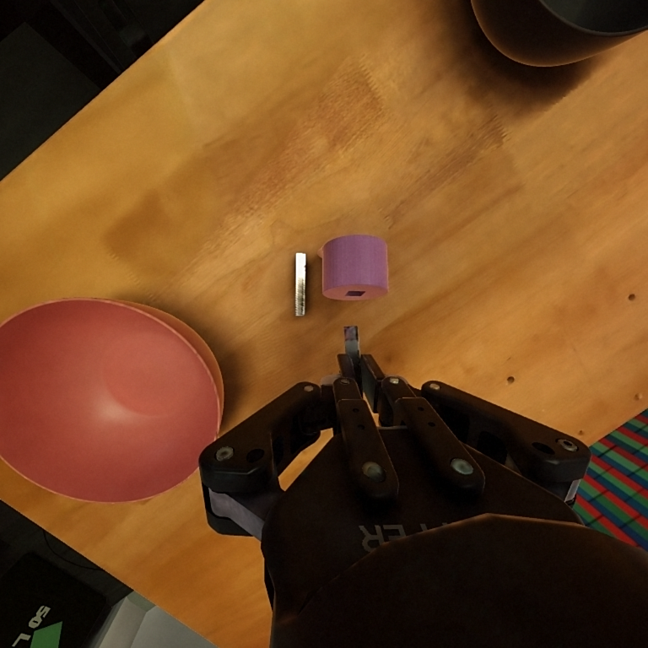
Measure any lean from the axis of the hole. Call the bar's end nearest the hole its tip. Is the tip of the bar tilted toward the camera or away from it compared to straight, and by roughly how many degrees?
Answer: Away from the camera, 9°
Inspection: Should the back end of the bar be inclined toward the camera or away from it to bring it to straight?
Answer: The back end should be inclined 9° away from the camera.
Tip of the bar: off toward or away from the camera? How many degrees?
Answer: Away, 9°
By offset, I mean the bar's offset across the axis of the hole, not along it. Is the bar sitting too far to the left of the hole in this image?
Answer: Yes
